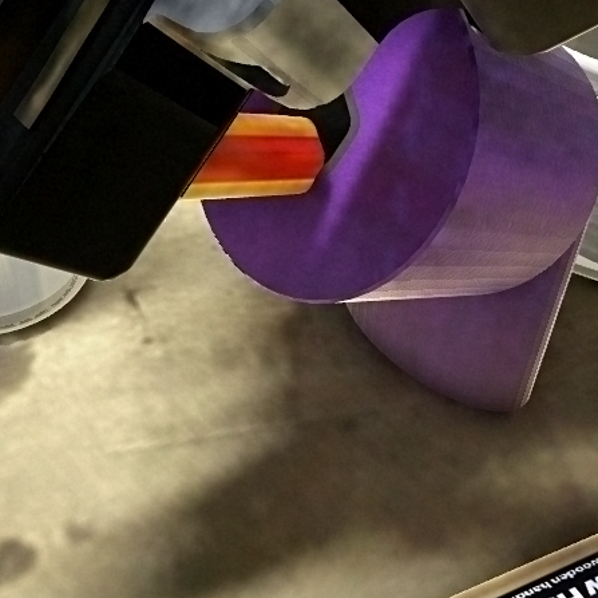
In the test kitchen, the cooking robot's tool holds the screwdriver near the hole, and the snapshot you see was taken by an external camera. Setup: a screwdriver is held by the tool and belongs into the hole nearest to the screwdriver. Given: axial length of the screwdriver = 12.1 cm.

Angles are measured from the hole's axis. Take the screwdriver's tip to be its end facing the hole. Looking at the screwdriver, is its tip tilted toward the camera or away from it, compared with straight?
toward
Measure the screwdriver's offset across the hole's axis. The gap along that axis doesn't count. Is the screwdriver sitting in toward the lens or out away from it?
in
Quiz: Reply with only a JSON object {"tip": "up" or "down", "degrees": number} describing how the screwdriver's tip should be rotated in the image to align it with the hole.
{"tip": "down", "degrees": 7}
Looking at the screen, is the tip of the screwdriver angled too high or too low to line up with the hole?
Too high
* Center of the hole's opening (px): (312, 120)
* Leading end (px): (298, 154)
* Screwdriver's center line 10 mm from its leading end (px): (248, 154)
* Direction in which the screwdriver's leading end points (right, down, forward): [0.68, -0.05, 0.73]
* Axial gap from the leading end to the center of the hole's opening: 3.5 mm
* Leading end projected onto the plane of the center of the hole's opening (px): (313, 156)
